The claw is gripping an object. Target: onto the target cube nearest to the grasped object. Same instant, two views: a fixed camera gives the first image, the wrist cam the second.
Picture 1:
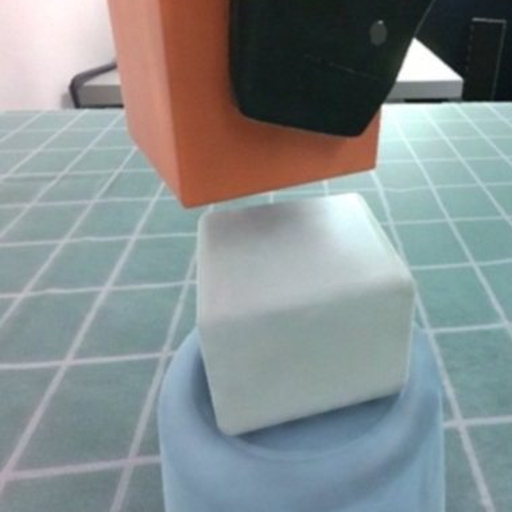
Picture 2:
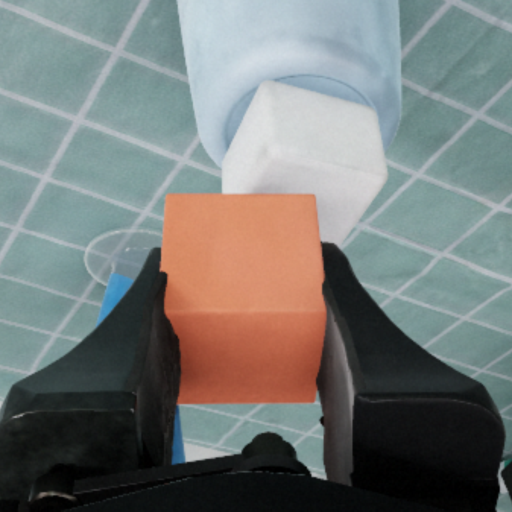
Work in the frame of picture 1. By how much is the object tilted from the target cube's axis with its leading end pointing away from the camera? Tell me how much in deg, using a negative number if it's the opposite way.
-2

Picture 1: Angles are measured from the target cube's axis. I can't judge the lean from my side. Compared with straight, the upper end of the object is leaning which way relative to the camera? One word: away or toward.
away

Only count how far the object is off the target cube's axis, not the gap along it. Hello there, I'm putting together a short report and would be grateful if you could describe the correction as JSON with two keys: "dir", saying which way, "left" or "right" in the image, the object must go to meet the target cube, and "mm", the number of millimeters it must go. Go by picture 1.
{"dir": "right", "mm": 7.1}

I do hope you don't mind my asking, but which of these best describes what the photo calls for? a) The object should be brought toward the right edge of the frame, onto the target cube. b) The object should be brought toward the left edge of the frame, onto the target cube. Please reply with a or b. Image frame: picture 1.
a

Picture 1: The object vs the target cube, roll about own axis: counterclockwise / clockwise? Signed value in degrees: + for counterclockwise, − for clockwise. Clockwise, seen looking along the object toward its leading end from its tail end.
19

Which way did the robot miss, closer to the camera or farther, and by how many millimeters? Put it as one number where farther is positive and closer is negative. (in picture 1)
+15.0 mm

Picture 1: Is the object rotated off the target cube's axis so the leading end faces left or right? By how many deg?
4° left

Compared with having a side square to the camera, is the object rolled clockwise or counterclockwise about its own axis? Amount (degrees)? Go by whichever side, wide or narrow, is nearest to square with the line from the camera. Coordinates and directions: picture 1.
23° counterclockwise
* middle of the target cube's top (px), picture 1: [296, 240]
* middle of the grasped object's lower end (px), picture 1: [249, 153]
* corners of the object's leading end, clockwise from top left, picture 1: [128, 137], [288, 119], [377, 170], [184, 212]
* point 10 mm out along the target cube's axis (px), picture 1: [293, 191]
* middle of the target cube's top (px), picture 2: [303, 208]
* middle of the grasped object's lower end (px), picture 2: [239, 243]
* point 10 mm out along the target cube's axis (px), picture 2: [306, 238]
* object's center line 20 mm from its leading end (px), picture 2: [240, 307]
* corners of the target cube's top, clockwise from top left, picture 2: [268, 150], [390, 180], [334, 258], [222, 234]
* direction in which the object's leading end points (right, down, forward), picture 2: [-0.01, -0.71, 0.71]
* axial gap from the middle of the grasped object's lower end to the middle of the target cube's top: 10.8 mm
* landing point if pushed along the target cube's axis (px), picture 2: [238, 209]
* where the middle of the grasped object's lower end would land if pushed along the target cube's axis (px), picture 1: [255, 202]
